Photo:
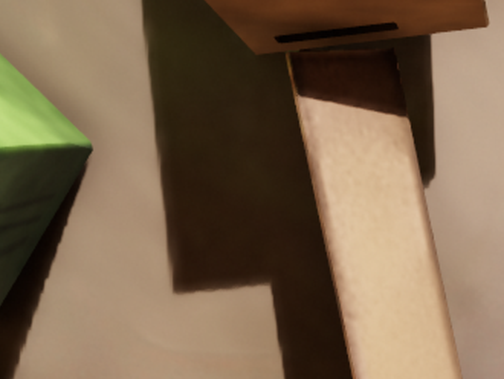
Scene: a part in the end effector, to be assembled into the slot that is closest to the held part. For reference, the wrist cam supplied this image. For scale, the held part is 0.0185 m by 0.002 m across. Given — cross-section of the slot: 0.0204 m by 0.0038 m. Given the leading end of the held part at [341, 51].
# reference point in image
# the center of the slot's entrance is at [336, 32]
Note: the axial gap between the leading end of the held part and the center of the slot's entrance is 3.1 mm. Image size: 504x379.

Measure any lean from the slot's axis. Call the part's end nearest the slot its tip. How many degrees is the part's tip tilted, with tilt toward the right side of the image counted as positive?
-5°
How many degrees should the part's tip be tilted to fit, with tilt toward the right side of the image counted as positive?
5°
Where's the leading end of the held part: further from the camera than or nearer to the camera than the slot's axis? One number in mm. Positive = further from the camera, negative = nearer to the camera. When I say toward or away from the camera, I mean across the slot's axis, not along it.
0.0
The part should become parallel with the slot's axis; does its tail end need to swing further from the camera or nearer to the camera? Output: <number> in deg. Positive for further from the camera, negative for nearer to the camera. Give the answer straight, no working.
1
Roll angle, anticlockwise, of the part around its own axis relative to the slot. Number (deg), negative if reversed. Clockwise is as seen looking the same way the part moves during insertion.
-29
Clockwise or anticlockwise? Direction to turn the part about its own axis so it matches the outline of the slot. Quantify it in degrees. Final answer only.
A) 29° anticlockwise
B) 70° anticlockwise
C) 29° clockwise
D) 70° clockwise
A
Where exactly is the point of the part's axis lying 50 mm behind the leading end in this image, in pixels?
[402, 347]
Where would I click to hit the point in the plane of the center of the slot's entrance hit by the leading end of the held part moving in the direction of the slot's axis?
[338, 32]
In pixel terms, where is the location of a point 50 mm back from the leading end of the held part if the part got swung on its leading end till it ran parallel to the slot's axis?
[376, 351]
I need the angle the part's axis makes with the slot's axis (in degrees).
5°
